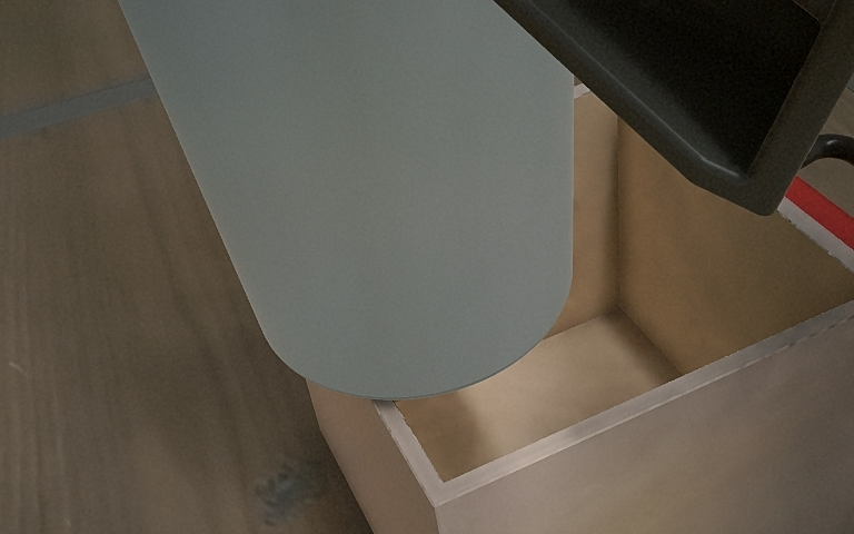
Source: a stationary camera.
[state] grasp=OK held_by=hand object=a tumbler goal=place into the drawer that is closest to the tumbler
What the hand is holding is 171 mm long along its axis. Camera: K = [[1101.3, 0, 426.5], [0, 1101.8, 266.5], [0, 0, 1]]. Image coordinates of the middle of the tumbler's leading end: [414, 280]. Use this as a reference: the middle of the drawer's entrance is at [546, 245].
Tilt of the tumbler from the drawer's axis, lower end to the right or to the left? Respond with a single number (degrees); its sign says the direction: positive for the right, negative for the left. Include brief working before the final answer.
Lower end at [414, 280]
50 mm back along its center line: [377, 100]
If it were straight, that would be at [381, 92]
The difference has a component of 4.9 px to the left
At about 5.03 px/mm, that's 4.9 / 5.03 = 1.0 mm
Its upper end leans asin(1.0 / 50) = 1° that way, so its lower end points to the right
=> 1
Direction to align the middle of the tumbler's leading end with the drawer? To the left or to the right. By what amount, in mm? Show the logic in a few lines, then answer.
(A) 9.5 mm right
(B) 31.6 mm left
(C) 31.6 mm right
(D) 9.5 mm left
Lower end at [414, 280], drawer at [546, 245]
Gap along the axis ≈ 3.9 mm
Pushed straight in, it lands at [416, 293]
Its miss has a component of 135.2 px to the left
Scale that way ≈ 4.28 px/mm
Offset = 135.2 / 4.28 = 31.6 mm
=> C
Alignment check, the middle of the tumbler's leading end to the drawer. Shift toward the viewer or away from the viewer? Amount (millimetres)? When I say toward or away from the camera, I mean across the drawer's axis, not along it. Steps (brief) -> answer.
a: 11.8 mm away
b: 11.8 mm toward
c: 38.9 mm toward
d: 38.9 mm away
Lower end at [414, 280], drawer at [546, 245]
Gap along the axis ≈ 3.9 mm
Pushed straight in, it lands at [416, 293]
Its miss has a component of 32.6 px toward the viewer
Scale that way ≈ 2.77 px/mm
Offset = 32.6 / 2.77 = 11.8 mm
=> a
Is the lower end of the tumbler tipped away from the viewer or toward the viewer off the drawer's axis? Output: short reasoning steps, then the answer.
Lower end at [414, 280]
50 mm back along its center line: [377, 100]
If it were straight, that would be at [381, 92]
The difference has a component of 7.2 px toward the viewer
At about 2.65 px/mm, that's 7.2 / 2.65 = 2.7 mm
Its upper end leans asin(2.7 / 50) = 3° that way, so its lower end points away from the viewer
=> Away
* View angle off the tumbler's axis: 46°
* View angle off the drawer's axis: 50°
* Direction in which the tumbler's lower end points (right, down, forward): [0.14, 0.72, 0.68]
